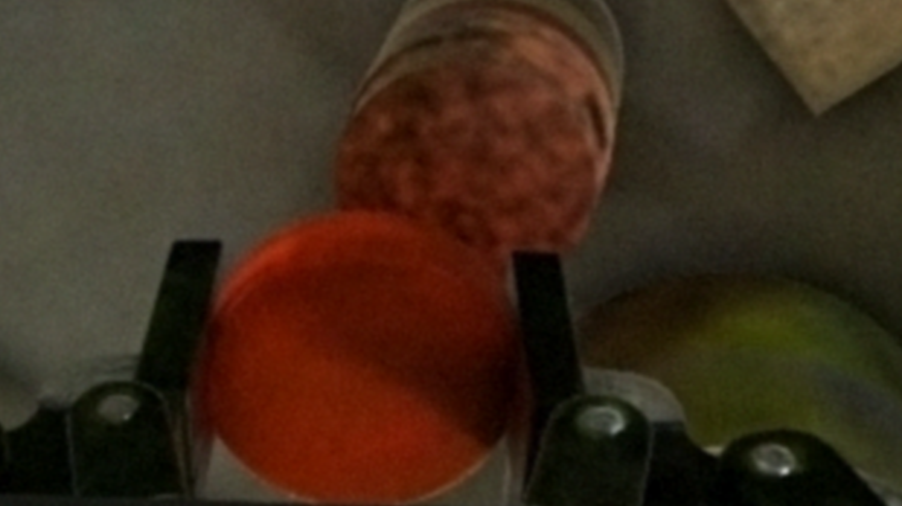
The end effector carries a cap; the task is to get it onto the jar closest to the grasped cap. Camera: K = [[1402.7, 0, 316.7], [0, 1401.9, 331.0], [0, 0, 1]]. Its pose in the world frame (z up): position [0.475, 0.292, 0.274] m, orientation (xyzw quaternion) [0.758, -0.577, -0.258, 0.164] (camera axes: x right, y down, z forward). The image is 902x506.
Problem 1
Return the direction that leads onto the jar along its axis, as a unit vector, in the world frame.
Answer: [0.00, 0.00, -1.00]
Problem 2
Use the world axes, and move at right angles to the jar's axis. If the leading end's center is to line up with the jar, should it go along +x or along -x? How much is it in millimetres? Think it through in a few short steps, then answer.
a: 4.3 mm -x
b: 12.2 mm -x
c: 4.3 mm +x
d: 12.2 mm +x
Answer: Move right ≈ 7.4 mm, along [0.01, -1.00, 0.00]
Move to the far side ≈ -12.1 mm, along [-1.00, -0.01, 0.00]
x: 7.4 × 0.01 + -12.1 × -1.0 = 12.2 mm
=> d
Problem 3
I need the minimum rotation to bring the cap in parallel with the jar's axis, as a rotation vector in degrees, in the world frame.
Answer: [-8, -2, 0]
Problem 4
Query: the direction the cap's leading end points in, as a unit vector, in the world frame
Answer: [-0.04, 0.13, -0.99]
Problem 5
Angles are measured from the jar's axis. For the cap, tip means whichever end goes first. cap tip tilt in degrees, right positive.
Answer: -8
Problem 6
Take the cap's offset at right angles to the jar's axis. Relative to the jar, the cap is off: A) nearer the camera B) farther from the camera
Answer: B
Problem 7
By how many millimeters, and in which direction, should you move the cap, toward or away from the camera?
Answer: 12.1 mm toward the camera
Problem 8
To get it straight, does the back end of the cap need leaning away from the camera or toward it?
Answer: Away from the camera
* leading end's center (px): (362, 347)
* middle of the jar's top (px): (462, 186)
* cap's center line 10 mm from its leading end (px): (359, 389)
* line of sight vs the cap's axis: 34 degrees
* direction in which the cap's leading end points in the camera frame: [0.06, -0.54, 0.84]
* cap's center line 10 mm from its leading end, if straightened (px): (349, 389)
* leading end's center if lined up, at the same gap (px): (435, 291)
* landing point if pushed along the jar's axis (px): (396, 239)
